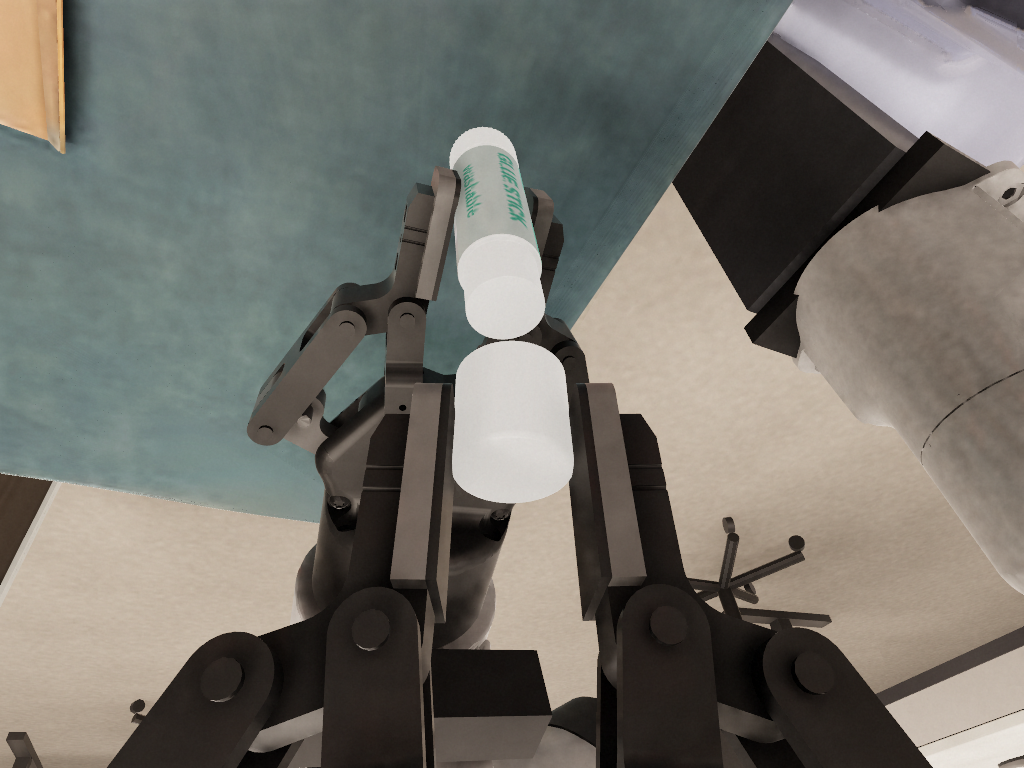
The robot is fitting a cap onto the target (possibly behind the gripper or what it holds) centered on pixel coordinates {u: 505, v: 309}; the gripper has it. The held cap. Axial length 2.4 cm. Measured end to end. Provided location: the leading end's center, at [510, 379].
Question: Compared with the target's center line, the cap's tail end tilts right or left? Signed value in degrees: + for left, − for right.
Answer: 5.0
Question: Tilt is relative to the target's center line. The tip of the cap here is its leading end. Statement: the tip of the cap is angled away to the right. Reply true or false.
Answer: true
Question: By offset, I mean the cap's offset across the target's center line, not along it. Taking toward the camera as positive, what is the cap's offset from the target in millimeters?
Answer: 4 mm
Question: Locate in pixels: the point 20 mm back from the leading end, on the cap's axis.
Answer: [512, 455]
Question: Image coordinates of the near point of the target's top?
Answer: [501, 277]
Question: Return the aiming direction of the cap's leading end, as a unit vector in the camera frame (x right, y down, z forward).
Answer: [-0.02, -0.74, 0.67]
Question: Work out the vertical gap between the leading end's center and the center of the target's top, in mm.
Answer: 28 mm
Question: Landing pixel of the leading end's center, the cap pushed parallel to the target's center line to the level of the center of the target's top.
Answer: [498, 298]
